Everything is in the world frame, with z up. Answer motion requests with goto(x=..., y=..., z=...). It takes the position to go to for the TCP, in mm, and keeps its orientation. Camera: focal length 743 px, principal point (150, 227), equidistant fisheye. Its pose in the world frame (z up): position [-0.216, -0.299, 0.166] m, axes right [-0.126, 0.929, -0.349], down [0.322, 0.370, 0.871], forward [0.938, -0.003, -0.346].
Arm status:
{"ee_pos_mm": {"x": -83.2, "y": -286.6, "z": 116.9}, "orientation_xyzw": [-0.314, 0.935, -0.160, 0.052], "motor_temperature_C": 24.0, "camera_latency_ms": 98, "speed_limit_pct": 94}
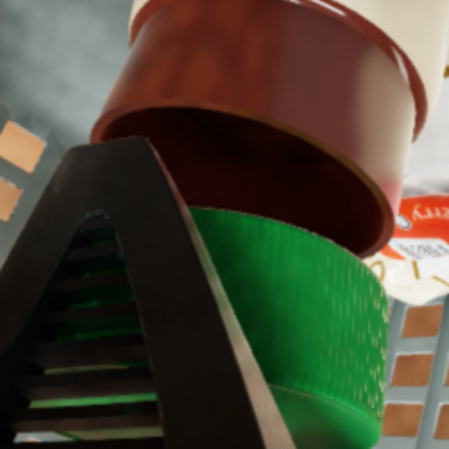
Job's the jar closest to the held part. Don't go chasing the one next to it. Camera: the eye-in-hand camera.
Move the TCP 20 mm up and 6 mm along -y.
goto(x=-83.2, y=-292.6, z=136.9)
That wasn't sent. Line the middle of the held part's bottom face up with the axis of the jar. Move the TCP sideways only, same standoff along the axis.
goto(x=-91.1, y=-288.1, z=116.9)
